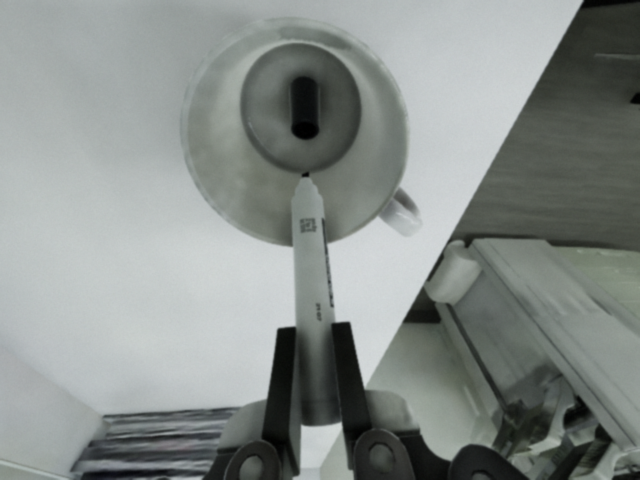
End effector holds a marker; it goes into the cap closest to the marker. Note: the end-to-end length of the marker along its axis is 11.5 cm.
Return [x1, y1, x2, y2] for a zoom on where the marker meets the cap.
[220, 120, 370, 270]
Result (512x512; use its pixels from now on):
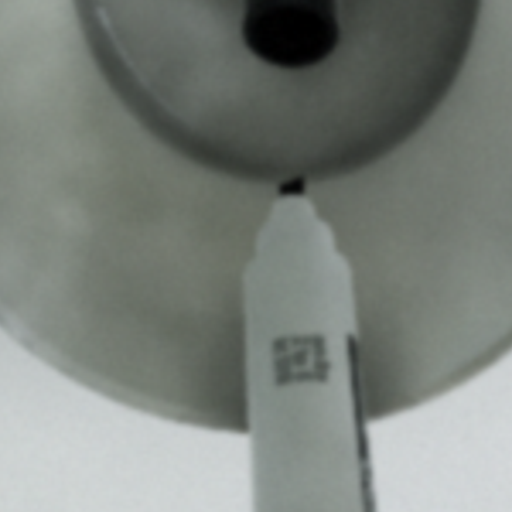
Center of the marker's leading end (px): (293, 181)
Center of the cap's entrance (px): (291, 34)
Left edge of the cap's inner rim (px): (252, 33)
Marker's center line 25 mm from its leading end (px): (302, 304)
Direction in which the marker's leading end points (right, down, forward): [-0.08, -0.88, 0.47]
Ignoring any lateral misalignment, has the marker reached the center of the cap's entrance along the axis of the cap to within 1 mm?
No
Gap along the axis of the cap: 27.1 mm
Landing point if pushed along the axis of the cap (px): (293, 51)
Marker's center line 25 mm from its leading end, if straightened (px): (294, 317)
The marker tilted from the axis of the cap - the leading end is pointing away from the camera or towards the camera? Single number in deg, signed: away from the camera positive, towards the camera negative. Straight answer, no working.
8.9
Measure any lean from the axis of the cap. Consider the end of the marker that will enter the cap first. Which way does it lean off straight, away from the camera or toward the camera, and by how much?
Away from the camera, 8.9°
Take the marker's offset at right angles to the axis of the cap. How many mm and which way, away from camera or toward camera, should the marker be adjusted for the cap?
3.9 mm toward the camera.
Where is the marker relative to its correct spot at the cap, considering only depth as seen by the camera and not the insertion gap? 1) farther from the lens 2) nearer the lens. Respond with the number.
1
